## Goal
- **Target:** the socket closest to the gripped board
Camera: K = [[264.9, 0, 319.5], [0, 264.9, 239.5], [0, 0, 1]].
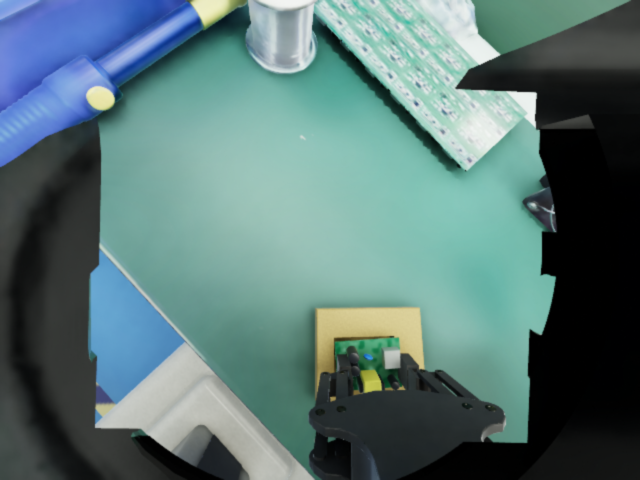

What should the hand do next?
Swing the gripped board's tail end 6° right and 10° up in the image, pivoting on its leading end. Turn it 4° clockwise, as seen from its tail end. Shift the gripped board 0.5 mm down in the image. Then guide it straight in.
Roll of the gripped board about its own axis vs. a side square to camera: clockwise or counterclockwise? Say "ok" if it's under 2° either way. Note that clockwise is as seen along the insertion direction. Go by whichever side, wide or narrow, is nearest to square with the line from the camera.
clockwise
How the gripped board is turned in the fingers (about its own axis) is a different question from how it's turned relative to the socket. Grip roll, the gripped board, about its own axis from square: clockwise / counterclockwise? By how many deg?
counterclockwise, 3°
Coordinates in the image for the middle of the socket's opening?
[365, 361]
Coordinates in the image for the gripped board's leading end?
[368, 363]
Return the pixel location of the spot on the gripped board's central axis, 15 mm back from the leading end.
[372, 373]
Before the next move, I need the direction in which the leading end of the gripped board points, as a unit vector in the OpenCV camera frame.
[-0.02, 0.02, 1.00]
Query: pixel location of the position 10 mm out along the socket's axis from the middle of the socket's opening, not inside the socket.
[369, 365]
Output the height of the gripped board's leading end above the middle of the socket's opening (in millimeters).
7.5 mm
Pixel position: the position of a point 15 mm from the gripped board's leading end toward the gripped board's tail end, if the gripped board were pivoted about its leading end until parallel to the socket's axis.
[374, 369]
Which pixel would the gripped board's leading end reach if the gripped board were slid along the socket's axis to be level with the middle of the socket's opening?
[365, 361]
